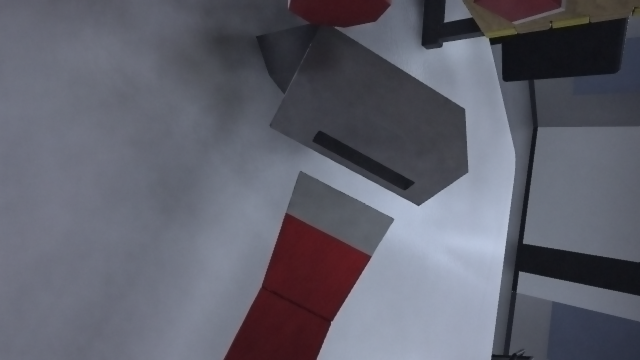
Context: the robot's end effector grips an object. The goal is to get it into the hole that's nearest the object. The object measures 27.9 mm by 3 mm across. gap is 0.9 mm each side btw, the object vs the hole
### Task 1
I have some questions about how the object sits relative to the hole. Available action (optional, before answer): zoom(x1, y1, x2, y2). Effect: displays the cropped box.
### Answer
zoom(220, 0, 580, 360)
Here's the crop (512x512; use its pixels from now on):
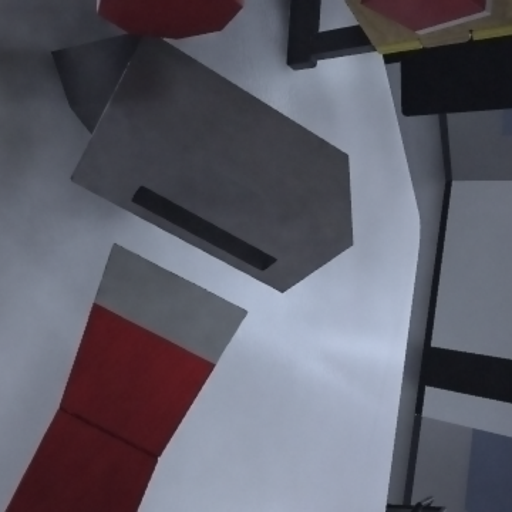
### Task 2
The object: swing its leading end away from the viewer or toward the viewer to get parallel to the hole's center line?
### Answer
Away
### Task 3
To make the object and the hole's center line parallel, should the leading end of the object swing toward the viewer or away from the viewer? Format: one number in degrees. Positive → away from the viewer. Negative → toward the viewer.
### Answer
13
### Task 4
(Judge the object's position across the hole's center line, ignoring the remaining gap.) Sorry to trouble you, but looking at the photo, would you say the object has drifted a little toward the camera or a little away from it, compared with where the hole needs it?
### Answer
away
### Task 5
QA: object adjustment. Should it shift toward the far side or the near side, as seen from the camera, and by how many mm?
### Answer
Near side, 6 mm
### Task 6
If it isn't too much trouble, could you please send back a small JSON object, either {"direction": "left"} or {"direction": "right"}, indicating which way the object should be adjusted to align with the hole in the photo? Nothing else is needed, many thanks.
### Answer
{"direction": "right"}
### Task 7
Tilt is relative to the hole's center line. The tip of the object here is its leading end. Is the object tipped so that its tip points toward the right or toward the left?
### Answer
Its tip points toward the right.
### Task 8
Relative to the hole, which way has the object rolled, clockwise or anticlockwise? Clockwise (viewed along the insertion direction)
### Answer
Anticlockwise
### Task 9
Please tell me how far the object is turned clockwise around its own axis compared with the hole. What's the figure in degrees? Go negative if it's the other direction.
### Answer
-10
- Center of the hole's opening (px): (205, 230)
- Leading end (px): (179, 278)
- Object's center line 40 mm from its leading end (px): (79, 495)
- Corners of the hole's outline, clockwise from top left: (141, 184), (278, 259), (262, 271), (129, 200)
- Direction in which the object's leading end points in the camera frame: [0.42, -0.81, 0.41]
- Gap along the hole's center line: 7 mm
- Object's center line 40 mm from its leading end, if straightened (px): (125, 506)
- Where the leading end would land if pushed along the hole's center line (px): (186, 249)
